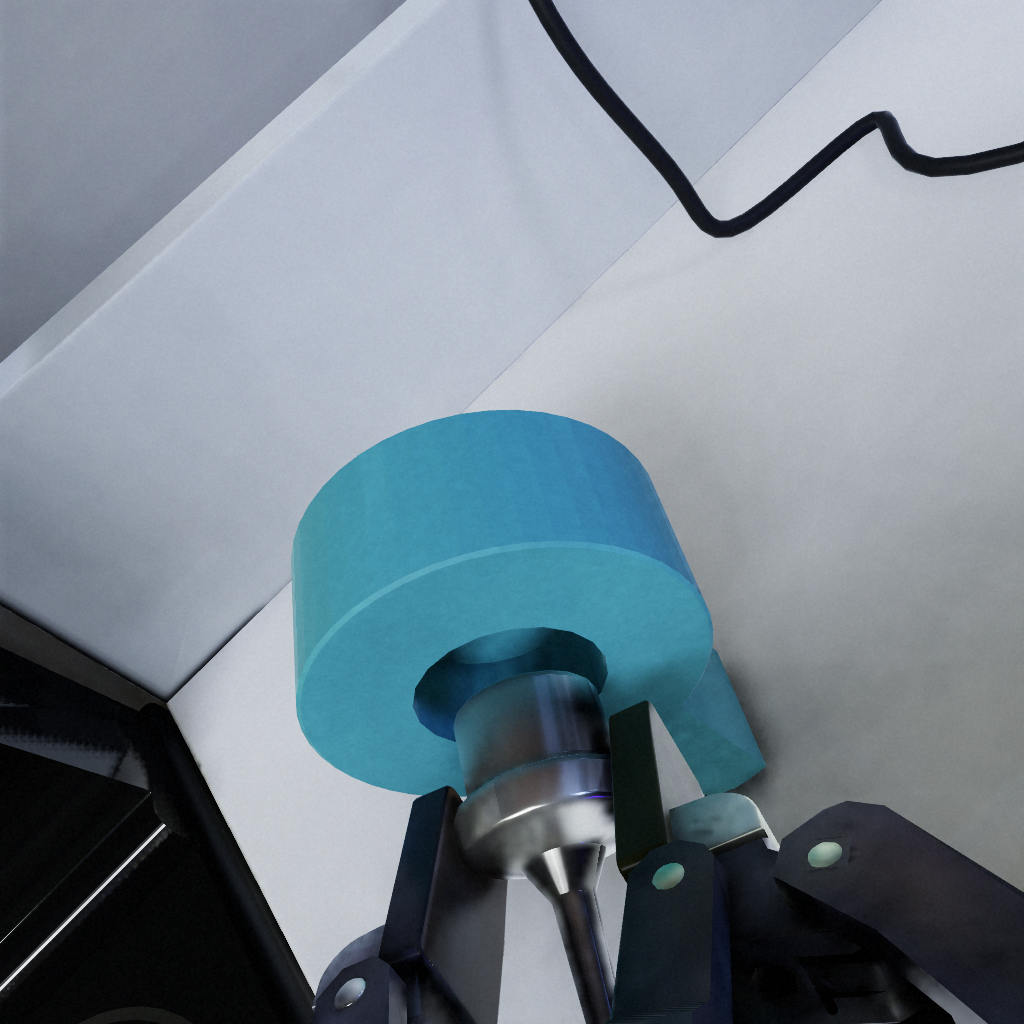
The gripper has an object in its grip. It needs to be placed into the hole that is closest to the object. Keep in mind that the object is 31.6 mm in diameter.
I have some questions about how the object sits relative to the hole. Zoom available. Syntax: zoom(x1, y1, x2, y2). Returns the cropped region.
zoom(300, 460, 840, 1000)
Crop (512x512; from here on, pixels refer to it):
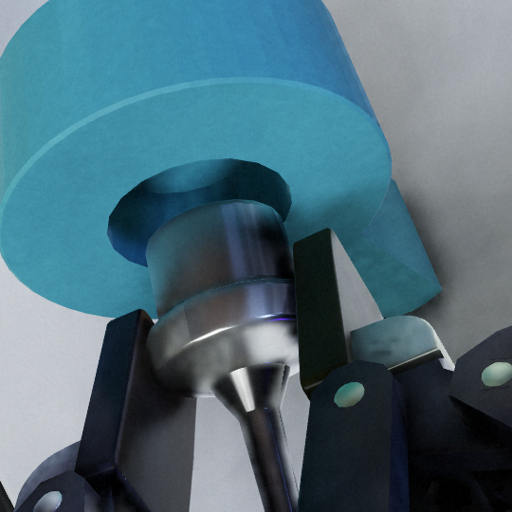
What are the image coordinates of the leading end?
(213, 233)
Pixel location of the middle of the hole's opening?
(200, 218)
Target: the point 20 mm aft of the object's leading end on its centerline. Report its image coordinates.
(239, 337)
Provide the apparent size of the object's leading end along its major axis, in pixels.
140
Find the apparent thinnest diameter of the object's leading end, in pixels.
64
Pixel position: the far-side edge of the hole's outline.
(212, 265)
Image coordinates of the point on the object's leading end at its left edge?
(144, 251)
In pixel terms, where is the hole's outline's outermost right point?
(292, 196)
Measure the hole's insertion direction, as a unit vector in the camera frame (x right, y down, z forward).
[-0.19, -0.69, 0.69]
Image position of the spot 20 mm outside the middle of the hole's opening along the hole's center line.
(223, 316)
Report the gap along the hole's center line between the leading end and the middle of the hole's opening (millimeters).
2.3
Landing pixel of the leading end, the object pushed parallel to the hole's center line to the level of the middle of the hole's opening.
(210, 223)
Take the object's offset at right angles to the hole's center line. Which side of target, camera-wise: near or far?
Far.
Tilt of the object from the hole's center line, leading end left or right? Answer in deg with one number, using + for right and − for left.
-0.9
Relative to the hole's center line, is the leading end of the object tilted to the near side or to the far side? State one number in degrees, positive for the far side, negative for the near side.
-5.6
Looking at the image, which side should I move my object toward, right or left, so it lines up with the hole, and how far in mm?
Left, 1.6 mm
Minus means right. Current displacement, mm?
-1.6 mm
